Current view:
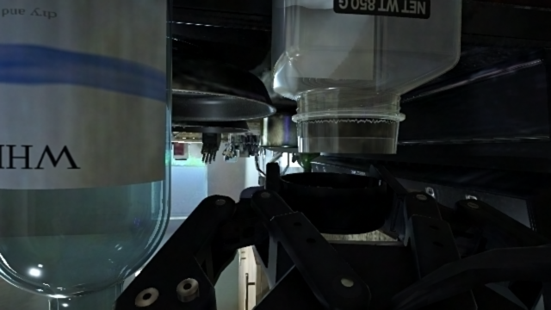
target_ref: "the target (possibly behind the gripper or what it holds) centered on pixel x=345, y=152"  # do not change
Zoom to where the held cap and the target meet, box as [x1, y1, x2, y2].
[220, 70, 440, 290]
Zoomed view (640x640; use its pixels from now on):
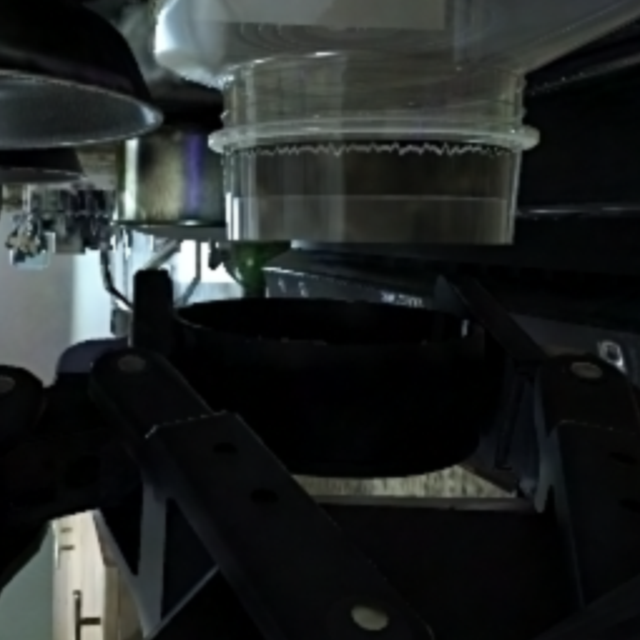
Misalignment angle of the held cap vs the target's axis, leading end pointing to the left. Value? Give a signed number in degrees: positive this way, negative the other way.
-0.8
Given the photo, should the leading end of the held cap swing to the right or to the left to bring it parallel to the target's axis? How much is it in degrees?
0.8 degrees left
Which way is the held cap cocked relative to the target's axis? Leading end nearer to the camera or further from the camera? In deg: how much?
2.5 degrees nearer
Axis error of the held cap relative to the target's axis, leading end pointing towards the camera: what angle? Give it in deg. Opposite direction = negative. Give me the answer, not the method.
2.5
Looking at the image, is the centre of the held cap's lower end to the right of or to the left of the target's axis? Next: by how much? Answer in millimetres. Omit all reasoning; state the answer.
7.2 mm left
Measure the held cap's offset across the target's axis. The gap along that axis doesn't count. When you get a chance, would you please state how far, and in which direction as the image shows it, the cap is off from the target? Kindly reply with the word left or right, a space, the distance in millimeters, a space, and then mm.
left 7.2 mm
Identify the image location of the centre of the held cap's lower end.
(321, 316)
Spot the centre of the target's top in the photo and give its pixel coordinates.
(363, 240)
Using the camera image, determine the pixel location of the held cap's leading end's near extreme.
(315, 343)
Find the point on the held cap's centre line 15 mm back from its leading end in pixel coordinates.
(318, 398)
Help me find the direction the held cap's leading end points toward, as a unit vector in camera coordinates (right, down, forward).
[0.02, -1.00, -0.07]
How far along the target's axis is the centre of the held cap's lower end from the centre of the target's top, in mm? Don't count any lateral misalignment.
13.8 mm
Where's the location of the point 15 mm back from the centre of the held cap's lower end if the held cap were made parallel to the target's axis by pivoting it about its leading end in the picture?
(319, 399)
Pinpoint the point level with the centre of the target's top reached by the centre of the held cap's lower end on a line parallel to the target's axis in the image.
(322, 240)
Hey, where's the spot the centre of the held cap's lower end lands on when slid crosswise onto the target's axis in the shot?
(362, 317)
